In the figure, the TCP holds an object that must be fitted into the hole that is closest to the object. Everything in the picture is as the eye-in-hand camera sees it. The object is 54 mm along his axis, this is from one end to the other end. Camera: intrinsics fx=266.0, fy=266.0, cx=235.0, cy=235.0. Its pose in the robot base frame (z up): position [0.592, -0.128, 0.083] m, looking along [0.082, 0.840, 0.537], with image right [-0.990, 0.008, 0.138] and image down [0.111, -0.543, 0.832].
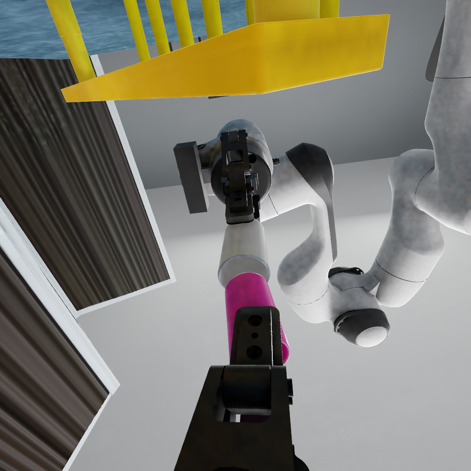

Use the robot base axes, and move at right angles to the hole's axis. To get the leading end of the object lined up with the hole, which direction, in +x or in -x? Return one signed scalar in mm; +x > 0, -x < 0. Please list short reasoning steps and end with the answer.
Move right ≈ -1.0 mm, along [-1.00, 0.00, 0.10]
Move away from the camera ≈ -6.6 mm, along [0.10, -0.01, 1.00]
x: -1.0 × -1.0 + -6.6 × 0.1 = 0.3 mm
=> 0.3

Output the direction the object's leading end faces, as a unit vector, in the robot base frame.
[0.16, 0.99, 0.01]

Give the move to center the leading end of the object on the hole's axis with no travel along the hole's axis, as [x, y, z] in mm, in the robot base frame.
[0.4, 0.0, -6.7]

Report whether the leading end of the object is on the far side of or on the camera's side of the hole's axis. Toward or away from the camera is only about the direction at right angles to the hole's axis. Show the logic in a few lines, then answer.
Leading end at (245, 286), hole at (244, 276)
Gap along the axis ≈ 3.2 mm
Pushed straight in, it lands at (245, 283)
Its miss has a component of 7.2 px away from the camera
Scale that way ≈ 1.1 px/mm
Offset = 7.2 / 1.1 = 6.5 mm
=> Far side

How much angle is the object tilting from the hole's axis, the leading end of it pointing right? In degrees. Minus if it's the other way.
-9

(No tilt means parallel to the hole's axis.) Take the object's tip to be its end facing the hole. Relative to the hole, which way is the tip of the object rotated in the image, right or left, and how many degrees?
Left, 9 degrees

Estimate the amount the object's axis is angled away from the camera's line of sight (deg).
43°

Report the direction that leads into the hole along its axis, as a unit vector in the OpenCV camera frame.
[0.01, -0.54, 0.84]

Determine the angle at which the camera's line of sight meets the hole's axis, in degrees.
41°

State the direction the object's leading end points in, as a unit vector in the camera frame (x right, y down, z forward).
[-0.15, -0.51, 0.85]

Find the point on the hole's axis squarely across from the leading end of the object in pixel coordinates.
(244, 279)
